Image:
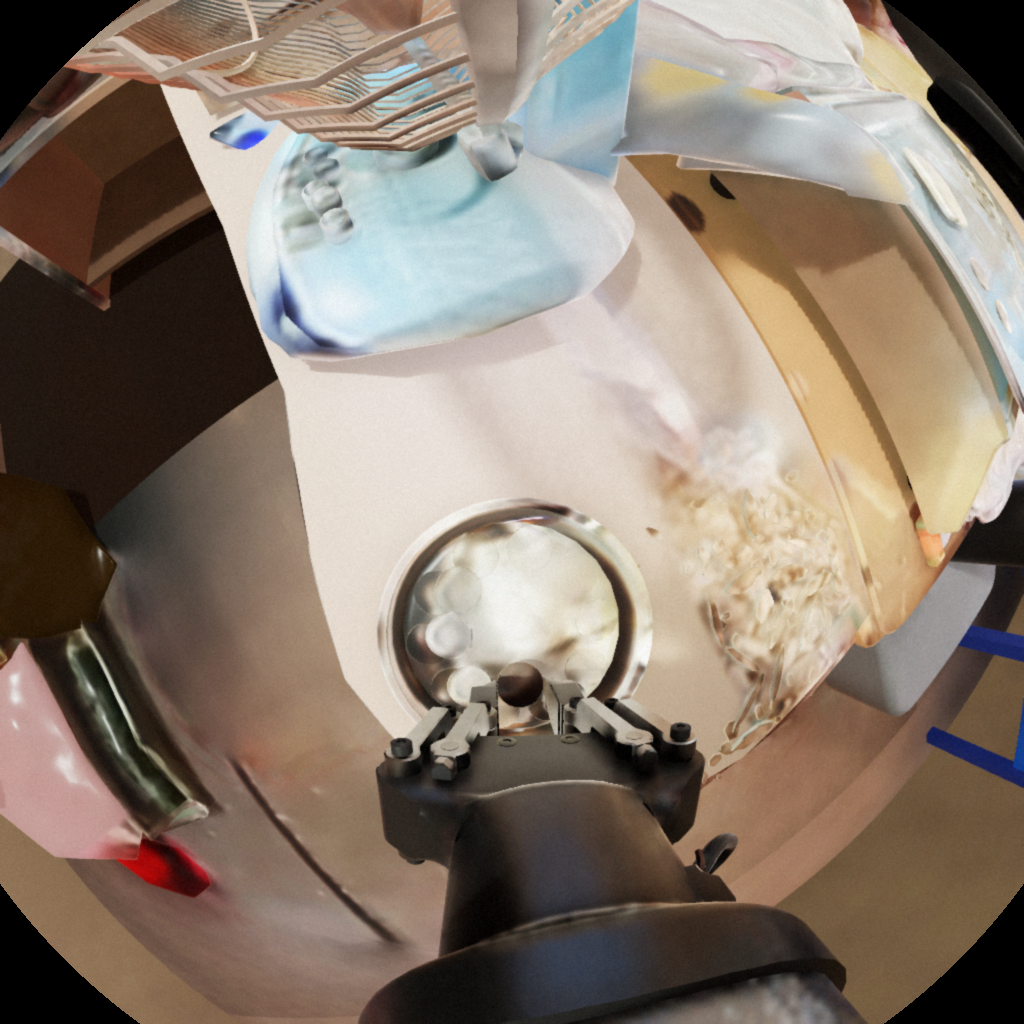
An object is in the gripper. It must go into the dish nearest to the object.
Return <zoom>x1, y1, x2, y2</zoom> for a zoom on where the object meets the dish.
<zoom>250, 260, 850, 860</zoom>
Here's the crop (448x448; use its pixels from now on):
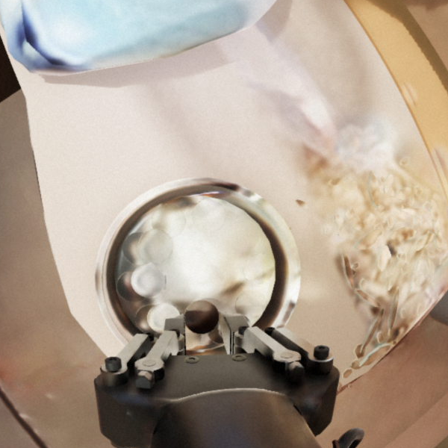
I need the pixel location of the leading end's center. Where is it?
(201, 317)
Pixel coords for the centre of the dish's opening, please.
(200, 284)
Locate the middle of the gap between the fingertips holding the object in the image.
(201, 315)
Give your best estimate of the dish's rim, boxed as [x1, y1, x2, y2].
[101, 184, 293, 369]
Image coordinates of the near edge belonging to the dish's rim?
(174, 188)
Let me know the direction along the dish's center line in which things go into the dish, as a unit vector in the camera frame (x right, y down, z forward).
[-0.07, 0.02, 1.00]
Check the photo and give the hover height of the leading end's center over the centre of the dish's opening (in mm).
3.5 mm
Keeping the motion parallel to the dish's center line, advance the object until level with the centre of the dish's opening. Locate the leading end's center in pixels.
(201, 315)
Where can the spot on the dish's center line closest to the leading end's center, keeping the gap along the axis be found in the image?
(200, 285)
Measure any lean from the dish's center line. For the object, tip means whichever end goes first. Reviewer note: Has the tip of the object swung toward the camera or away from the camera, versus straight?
The tip has swung 10° away from the camera.
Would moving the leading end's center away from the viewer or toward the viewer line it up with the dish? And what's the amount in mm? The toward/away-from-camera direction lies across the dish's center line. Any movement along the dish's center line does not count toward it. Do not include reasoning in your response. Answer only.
Toward, 22.9 mm
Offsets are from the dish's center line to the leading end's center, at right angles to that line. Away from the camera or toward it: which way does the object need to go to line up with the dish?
toward
